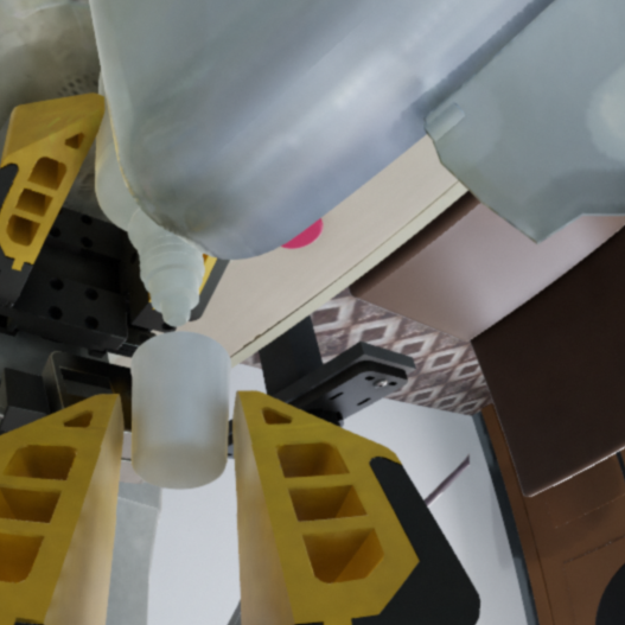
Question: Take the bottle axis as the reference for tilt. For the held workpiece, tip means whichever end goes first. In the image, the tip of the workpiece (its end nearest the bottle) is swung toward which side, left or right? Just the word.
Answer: right

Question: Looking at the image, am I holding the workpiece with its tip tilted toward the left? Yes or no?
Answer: No

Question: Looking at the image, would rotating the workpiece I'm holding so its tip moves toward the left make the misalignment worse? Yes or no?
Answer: No

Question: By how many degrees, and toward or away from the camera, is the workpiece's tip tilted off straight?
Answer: 16 degrees, away from the camera.

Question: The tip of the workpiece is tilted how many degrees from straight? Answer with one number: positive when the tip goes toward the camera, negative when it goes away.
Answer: -16°
